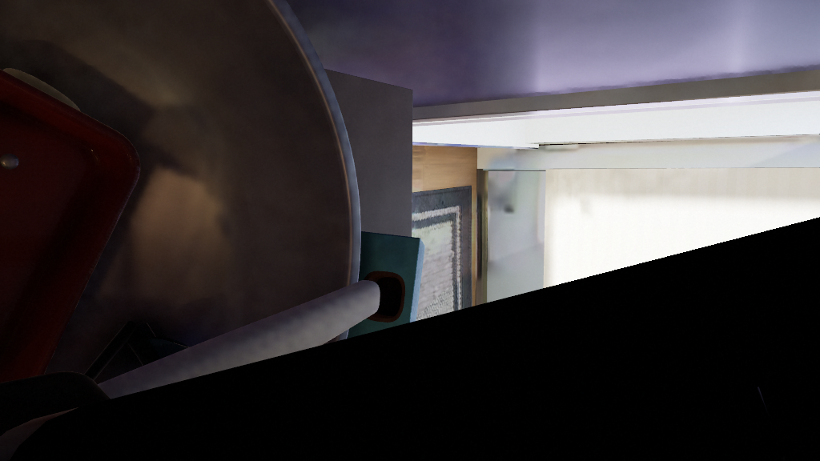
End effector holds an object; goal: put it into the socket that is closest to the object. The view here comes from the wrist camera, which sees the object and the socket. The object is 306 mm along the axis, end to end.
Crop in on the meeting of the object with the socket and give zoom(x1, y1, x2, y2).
zoom(320, 220, 440, 340)
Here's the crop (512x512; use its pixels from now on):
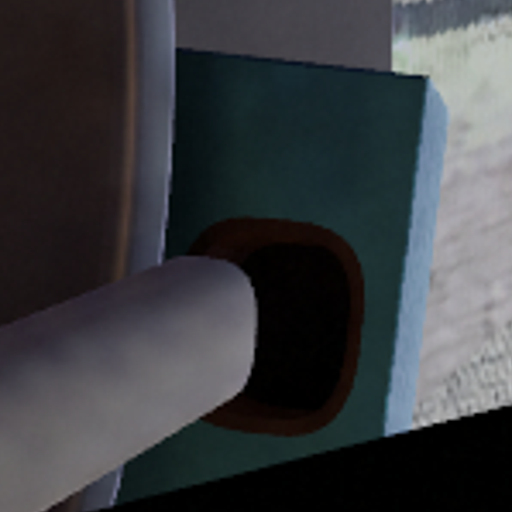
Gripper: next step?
Swing the object's back end 14° right and 11° up in the image, pivoting on its leading end. Then push it straight in.
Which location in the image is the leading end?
(207, 325)
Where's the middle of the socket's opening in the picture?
(267, 325)
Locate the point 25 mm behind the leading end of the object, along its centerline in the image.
(51, 396)
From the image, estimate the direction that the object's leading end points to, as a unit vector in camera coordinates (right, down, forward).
[0.33, -0.06, 0.94]
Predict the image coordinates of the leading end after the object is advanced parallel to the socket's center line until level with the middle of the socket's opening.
(266, 326)
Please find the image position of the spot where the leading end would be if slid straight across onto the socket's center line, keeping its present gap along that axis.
(208, 324)
